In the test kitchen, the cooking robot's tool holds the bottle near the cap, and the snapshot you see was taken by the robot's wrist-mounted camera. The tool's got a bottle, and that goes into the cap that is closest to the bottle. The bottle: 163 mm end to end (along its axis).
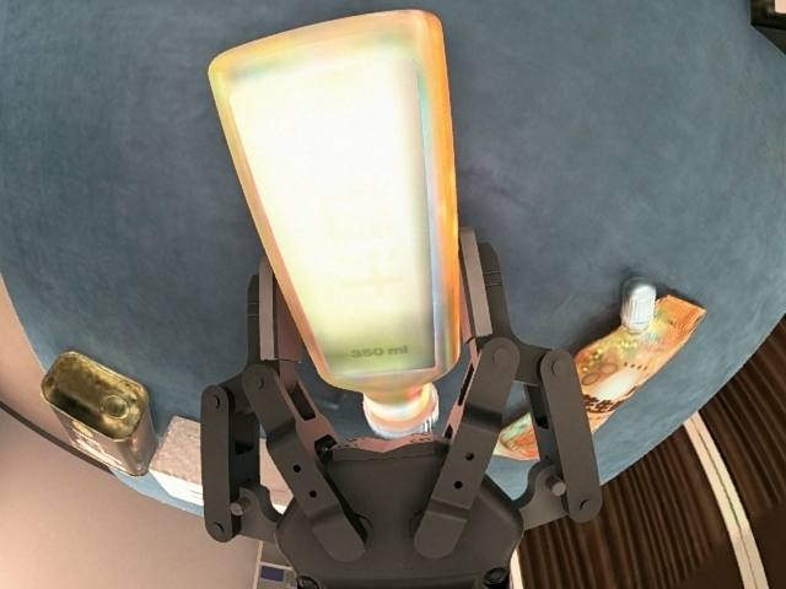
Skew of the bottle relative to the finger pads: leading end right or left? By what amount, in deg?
Left, 0.3°
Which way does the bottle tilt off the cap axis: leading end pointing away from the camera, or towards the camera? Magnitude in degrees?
Away, 2.7°
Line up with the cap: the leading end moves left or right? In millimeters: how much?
0 mm
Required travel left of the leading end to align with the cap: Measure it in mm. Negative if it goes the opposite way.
0
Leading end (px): [398, 394]
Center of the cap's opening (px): [399, 399]
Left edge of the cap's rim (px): [365, 405]
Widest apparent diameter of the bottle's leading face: 63 px
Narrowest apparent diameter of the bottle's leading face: 51 px
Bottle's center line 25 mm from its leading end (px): [391, 365]
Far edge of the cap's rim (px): [394, 373]
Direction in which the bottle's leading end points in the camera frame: [0.13, 0.76, 0.63]
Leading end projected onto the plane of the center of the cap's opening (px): [399, 399]
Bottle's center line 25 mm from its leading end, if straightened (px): [391, 363]
